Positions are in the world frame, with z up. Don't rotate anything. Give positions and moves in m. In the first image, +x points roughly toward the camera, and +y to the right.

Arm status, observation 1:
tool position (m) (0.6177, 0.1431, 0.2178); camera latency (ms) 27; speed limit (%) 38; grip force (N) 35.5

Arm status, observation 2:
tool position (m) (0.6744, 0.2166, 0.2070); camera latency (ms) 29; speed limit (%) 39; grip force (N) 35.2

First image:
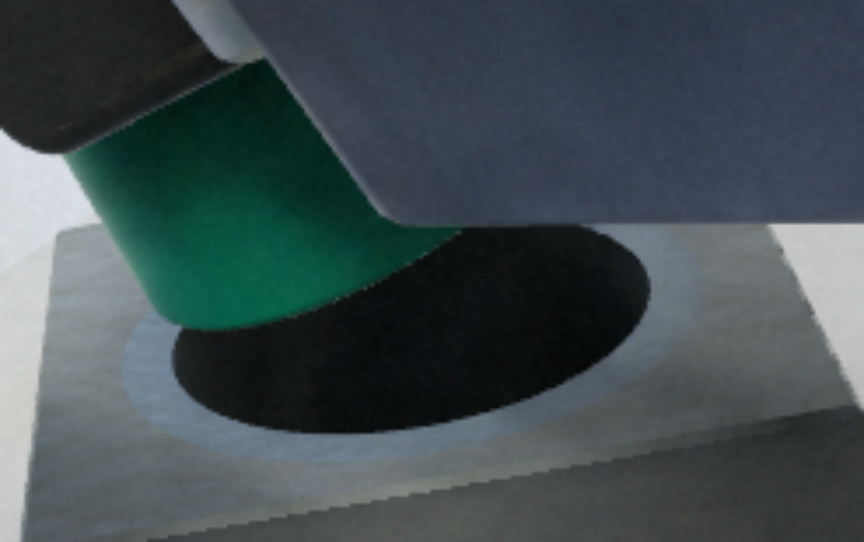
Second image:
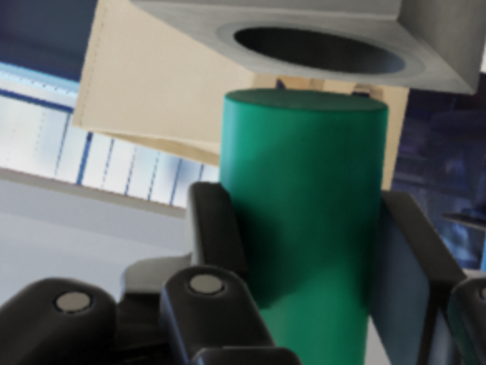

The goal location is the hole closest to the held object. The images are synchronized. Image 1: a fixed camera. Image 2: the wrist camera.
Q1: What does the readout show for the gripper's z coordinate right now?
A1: 0.2070 m
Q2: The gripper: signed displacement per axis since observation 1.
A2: (0.0567, 0.0735, -0.0108)
